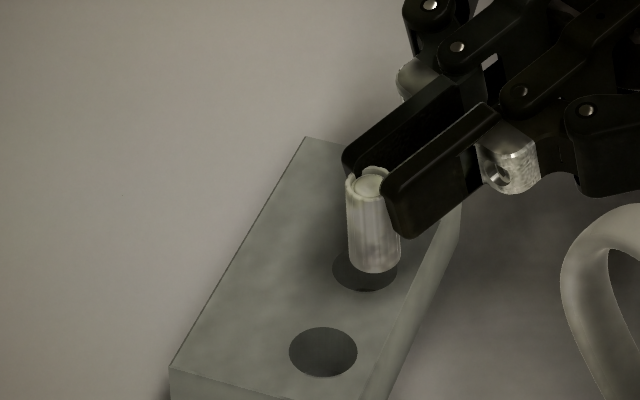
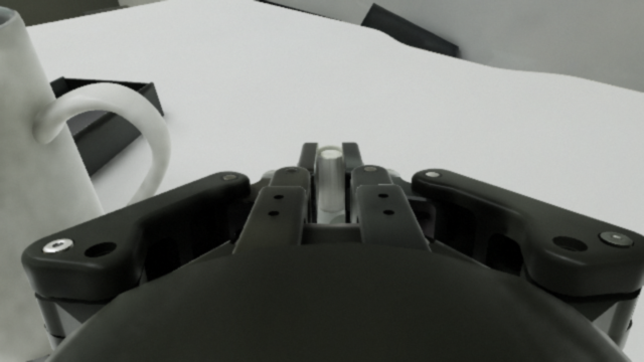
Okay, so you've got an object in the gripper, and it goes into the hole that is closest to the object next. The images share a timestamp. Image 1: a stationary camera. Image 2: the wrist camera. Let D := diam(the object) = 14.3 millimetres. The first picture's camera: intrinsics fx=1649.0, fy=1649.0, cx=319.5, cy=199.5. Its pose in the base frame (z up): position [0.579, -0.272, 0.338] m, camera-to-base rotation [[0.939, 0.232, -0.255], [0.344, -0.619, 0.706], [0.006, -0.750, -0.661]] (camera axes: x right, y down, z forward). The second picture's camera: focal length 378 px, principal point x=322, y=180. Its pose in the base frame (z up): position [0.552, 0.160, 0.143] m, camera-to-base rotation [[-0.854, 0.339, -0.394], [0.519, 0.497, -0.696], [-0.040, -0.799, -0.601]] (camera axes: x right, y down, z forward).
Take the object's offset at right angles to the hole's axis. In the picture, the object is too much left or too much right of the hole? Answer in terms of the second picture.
Too much left
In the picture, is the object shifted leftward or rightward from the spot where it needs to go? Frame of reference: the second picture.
It's shifted leftward.
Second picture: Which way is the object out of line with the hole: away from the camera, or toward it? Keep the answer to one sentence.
It is out of line away from the camera.
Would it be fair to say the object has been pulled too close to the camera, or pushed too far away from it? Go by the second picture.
pushed
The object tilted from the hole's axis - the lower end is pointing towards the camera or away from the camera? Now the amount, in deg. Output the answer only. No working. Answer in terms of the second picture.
Towards, 6°
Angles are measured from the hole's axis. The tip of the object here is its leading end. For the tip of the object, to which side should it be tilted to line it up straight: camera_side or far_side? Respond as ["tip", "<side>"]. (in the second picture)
["tip", "far_side"]
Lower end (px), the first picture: x=374, y=254
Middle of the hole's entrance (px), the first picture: x=364, y=268
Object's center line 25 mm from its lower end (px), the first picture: x=370, y=190
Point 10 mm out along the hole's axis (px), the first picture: x=365, y=243
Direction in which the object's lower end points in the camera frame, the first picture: [0.07, 0.70, 0.71]
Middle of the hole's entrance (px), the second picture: x=347, y=226
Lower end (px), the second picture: x=332, y=204
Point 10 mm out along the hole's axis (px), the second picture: x=347, y=211
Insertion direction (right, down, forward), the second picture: [0.04, 0.80, 0.60]
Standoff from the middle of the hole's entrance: 12.3 mm
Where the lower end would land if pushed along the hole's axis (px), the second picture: x=332, y=223
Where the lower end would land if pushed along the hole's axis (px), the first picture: x=373, y=286
